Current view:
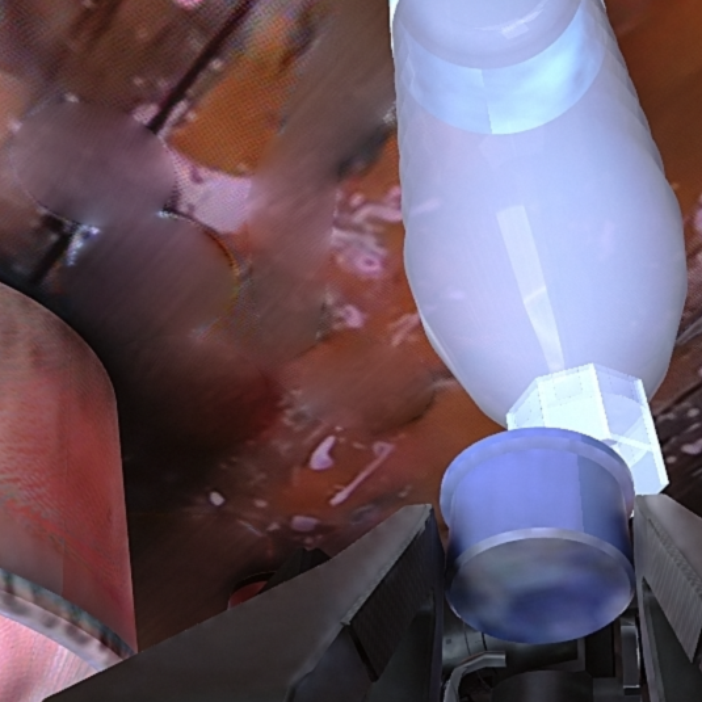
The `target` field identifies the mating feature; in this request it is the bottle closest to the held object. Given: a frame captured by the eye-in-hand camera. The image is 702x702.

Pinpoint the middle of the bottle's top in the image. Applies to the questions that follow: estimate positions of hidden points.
(593, 483)
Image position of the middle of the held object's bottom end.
(537, 494)
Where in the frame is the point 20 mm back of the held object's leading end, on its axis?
(540, 593)
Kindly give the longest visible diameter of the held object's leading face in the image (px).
193 px
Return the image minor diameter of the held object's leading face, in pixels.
126 px
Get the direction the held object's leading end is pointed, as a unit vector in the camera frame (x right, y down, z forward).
[-0.03, -0.65, 0.76]
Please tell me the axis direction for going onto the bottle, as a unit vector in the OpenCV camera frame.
[-0.14, -0.70, 0.70]
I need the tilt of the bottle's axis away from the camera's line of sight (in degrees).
54°
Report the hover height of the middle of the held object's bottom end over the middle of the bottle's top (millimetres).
2.8 mm
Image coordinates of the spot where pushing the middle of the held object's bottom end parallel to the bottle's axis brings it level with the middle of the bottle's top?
(535, 481)
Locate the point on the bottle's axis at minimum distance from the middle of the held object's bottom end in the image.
(596, 496)
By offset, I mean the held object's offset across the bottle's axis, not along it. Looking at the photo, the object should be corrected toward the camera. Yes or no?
No
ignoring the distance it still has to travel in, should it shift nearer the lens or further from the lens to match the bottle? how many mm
further from the lens, 3.8 mm
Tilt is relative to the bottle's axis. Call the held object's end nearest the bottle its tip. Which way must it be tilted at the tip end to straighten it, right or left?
left
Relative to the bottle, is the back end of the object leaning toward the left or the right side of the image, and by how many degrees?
Toward the left side, 5 degrees
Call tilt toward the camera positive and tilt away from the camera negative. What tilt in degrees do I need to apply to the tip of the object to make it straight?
+5°
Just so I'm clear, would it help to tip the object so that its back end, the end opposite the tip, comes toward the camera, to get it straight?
No
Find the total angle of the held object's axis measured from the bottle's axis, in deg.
7°
